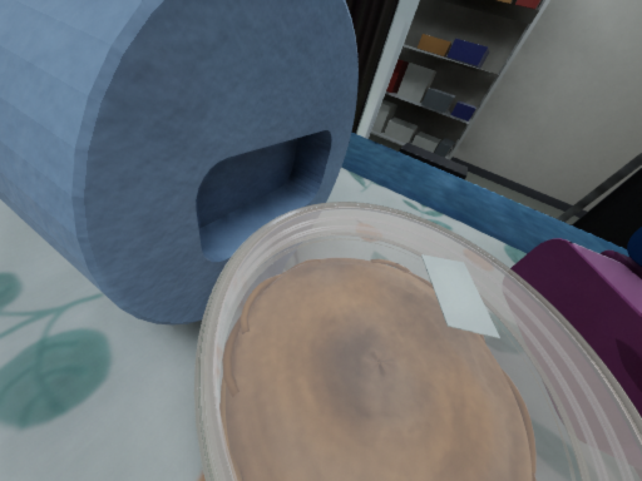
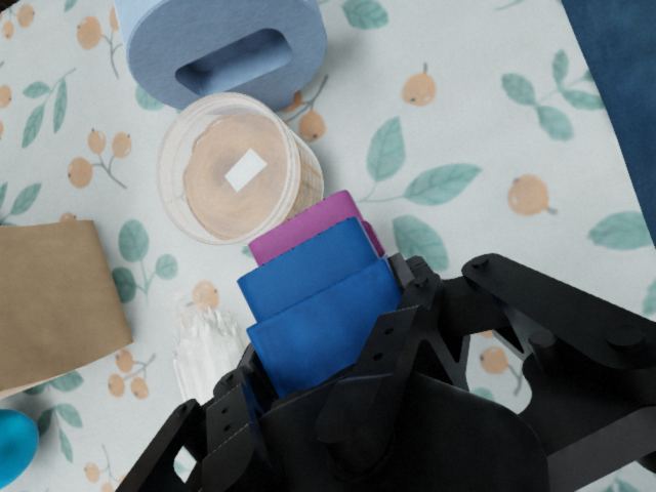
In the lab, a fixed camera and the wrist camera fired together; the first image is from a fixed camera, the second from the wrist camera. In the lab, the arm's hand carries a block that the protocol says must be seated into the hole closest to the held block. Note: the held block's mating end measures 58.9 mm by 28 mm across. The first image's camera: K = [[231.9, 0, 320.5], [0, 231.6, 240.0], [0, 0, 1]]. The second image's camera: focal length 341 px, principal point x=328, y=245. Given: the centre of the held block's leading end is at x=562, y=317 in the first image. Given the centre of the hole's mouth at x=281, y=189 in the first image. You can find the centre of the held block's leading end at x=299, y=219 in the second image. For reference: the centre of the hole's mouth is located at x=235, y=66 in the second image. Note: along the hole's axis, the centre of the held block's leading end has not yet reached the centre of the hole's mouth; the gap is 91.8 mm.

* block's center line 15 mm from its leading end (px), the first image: x=614, y=340
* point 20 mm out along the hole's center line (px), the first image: x=330, y=216
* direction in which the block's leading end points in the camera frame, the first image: [-0.91, -0.40, 0.07]
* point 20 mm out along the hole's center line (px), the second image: x=244, y=100
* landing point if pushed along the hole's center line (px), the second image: x=257, y=57
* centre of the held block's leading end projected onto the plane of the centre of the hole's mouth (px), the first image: x=301, y=180

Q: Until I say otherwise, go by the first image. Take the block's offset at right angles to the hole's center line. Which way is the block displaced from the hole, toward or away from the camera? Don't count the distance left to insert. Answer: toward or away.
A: away

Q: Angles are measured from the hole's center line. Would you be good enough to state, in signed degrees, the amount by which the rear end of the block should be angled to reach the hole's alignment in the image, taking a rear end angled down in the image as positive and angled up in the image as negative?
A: +4.9°

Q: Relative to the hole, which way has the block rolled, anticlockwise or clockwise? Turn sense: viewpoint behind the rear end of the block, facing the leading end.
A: clockwise

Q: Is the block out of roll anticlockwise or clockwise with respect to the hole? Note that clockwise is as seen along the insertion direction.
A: clockwise

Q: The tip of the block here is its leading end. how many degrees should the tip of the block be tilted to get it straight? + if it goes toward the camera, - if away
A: -11.3°

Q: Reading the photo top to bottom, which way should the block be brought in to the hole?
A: Toward the bottom

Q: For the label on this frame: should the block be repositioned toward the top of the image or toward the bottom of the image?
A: Bottom

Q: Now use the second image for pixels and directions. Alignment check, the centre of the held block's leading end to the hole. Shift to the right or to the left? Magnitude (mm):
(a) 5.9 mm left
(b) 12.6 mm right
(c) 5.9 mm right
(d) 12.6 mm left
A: d

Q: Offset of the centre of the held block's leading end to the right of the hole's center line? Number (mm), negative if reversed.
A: 12.6

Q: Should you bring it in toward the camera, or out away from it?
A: Out away from it

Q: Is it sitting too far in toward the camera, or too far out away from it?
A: Too far in toward the camera
